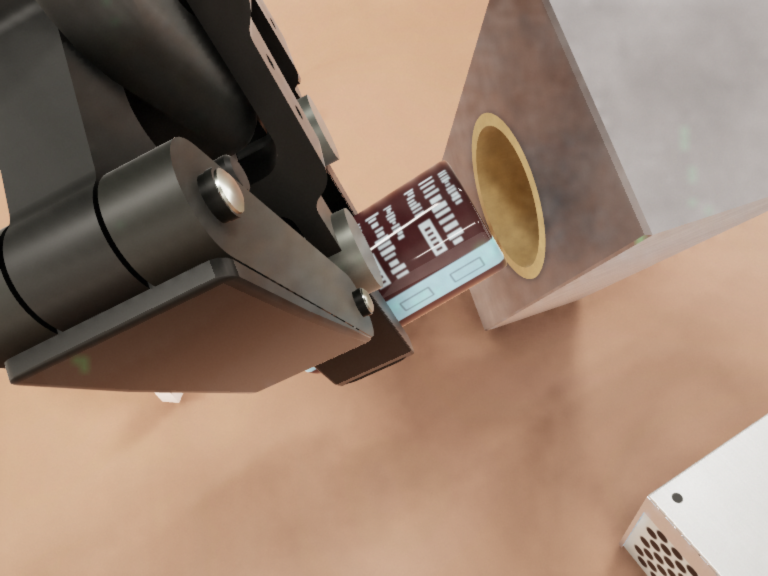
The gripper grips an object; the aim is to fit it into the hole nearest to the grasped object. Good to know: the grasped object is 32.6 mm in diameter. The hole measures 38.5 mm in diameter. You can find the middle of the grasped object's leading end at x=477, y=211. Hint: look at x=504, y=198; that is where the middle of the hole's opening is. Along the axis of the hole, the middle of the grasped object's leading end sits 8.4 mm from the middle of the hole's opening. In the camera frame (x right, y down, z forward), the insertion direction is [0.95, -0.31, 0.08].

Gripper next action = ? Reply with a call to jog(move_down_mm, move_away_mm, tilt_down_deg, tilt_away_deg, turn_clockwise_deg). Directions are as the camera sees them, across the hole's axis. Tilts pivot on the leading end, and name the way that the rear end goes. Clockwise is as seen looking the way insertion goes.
jog(-1.2, 1.4, -14, -16, 0)
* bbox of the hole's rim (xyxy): [476, 125, 538, 267]
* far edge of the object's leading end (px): x=475, y=208
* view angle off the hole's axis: 71 deg
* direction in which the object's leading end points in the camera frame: [0.84, -0.50, -0.21]
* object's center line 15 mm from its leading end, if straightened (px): x=423, y=228
